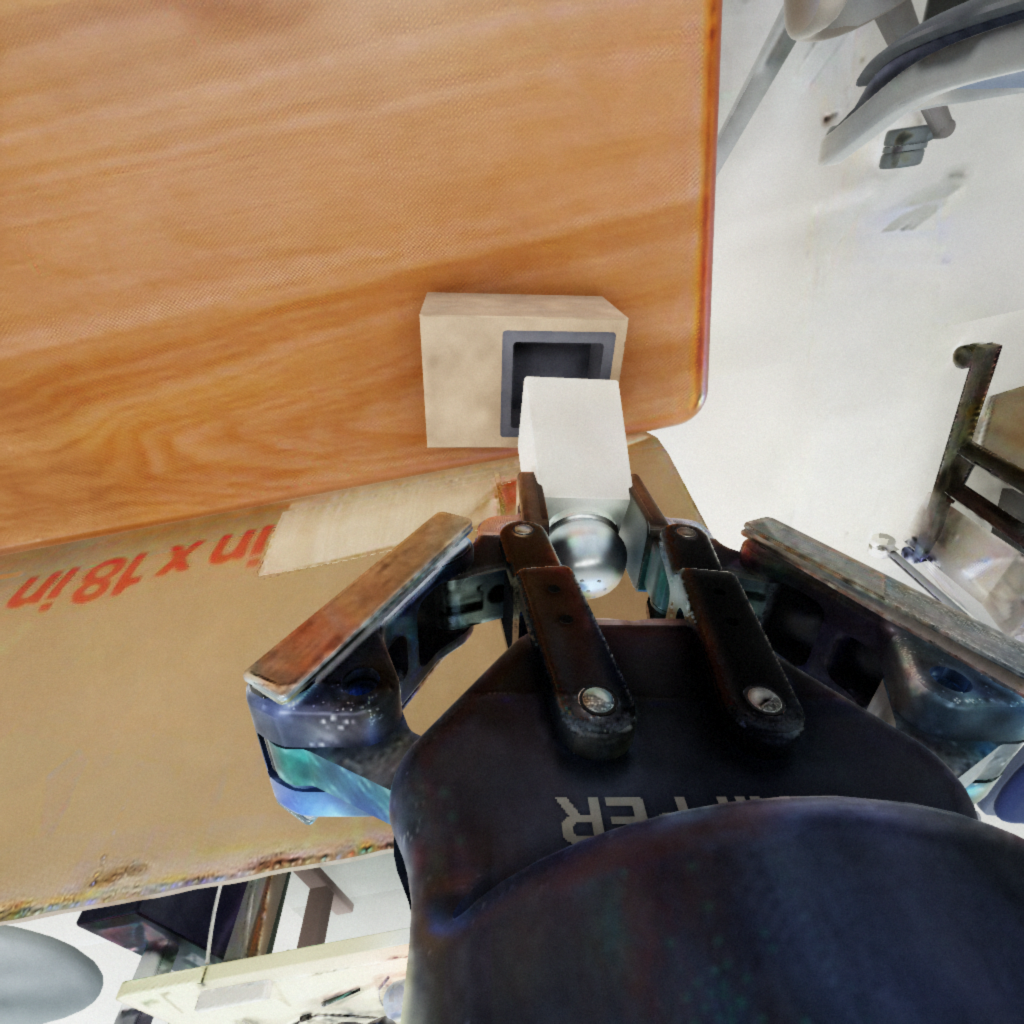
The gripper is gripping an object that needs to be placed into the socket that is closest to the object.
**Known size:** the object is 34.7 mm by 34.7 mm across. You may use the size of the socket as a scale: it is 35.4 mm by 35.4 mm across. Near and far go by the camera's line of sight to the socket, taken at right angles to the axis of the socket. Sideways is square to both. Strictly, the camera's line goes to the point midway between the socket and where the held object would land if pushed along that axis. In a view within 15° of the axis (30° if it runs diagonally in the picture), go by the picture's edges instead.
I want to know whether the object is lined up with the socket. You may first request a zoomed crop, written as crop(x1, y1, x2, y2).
crop(340, 300, 750, 710)
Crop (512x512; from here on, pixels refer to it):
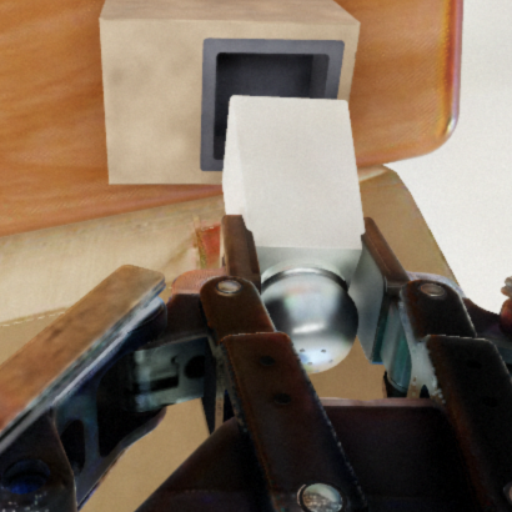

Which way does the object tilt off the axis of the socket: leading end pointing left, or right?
Right

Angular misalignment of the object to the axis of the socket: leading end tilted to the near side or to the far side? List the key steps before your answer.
Leading end at (281, 143)
50 mm back along its center line: (297, 265)
If it were straight, that would be at (314, 220)
The difference has a component of 39.9 px to the far side
At about 3.3 px/mm, that's 39.9 / 3.3 = 12.1 mm
Its back end leans asin(12.1 / 50) = 14° that way, so its leading end points to the near side
=> Near side

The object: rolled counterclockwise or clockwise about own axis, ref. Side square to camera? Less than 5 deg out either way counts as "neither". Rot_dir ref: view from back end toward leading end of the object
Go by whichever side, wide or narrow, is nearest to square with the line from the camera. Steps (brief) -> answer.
Across its leading end, its midline runs from (225, 141) to (336, 145)
Square to the camera, that would run from (226, 152) to (337, 135)
So it's rolled about 14° clockwise
=> Clockwise

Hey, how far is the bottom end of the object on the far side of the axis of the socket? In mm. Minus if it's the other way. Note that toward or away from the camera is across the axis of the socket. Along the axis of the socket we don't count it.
+6.9

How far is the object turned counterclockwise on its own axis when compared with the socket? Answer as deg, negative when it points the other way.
-1
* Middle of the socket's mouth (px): (269, 109)
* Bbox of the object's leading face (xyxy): [221, 94, 348, 186]
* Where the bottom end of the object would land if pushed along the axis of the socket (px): (274, 128)
